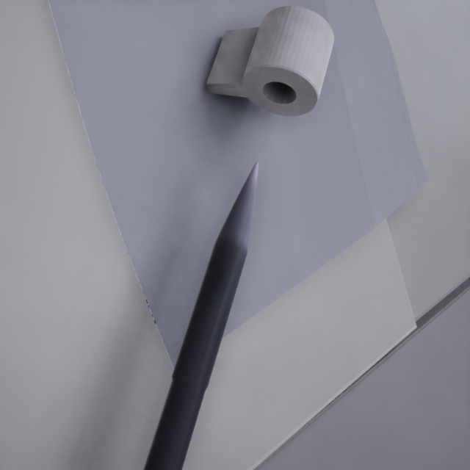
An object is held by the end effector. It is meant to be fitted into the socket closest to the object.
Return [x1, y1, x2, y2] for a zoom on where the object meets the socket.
[140, 30, 380, 270]
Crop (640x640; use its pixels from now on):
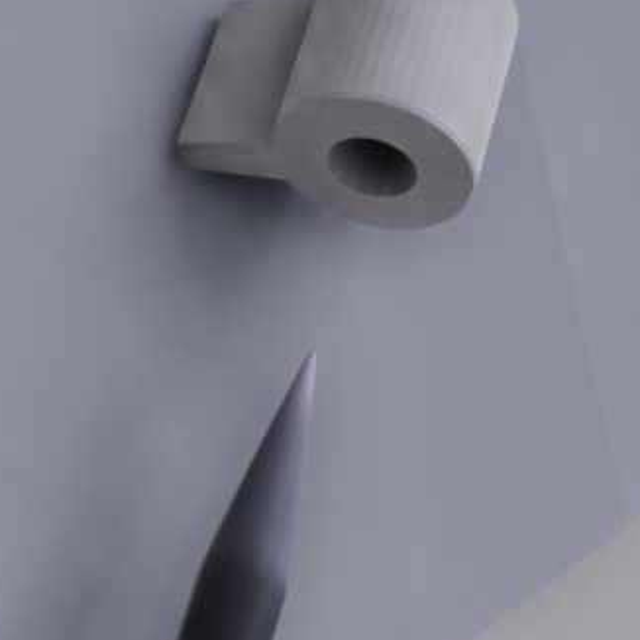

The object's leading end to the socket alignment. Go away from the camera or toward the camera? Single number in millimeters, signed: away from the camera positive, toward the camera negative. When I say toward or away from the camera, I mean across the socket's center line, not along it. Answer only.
-2

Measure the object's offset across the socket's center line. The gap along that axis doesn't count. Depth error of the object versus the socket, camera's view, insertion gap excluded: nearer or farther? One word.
farther

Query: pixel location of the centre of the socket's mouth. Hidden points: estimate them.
(371, 168)

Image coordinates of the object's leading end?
(312, 354)

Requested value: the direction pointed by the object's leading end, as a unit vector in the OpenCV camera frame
[0.27, -0.91, 0.32]

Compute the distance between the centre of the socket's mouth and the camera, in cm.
14.9 cm

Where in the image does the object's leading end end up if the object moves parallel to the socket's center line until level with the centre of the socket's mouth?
(365, 178)

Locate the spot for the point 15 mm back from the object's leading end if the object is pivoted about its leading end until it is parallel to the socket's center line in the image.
(272, 484)

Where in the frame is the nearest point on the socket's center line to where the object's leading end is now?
(318, 346)
